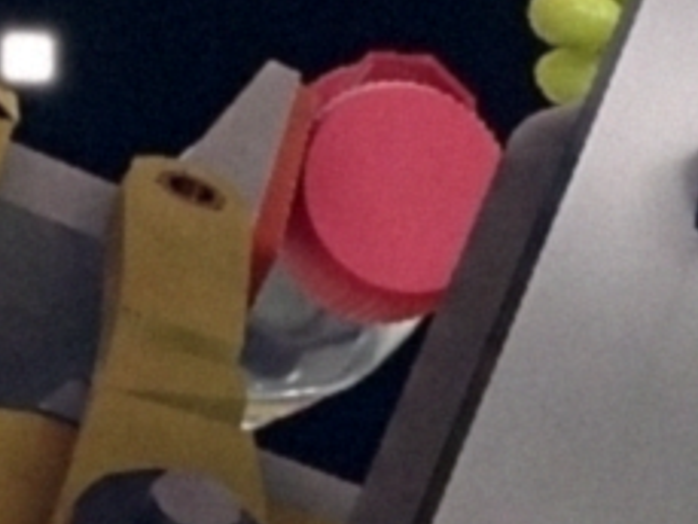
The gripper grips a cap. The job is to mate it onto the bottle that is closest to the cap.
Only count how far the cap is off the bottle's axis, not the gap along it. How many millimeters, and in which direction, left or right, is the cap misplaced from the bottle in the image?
6.0 mm, left
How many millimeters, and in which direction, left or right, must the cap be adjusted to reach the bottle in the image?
6.0 mm, right
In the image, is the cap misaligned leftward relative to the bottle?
Yes
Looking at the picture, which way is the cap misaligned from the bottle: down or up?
Down
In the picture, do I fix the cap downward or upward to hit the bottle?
Fix it upward in the picture.
